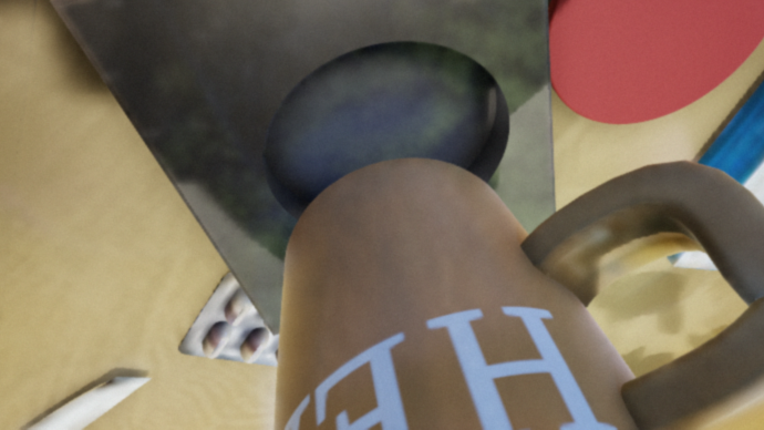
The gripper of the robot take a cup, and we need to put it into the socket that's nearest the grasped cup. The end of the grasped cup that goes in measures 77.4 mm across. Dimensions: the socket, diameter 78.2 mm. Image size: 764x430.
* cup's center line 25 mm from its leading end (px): (415, 303)
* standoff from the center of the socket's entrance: 12.9 mm
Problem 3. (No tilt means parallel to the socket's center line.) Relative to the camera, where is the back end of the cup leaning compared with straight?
Toward the camera
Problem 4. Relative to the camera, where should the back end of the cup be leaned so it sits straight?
Away from the camera
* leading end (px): (399, 252)
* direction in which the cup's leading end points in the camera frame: [-0.21, -0.53, 0.82]
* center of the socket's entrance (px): (390, 152)
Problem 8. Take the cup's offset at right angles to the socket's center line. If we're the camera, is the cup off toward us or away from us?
away from us
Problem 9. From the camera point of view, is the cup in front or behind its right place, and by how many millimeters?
Behind, 32.4 mm
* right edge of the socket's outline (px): (509, 115)
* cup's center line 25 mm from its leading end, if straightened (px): (417, 313)
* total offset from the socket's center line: 33.2 mm
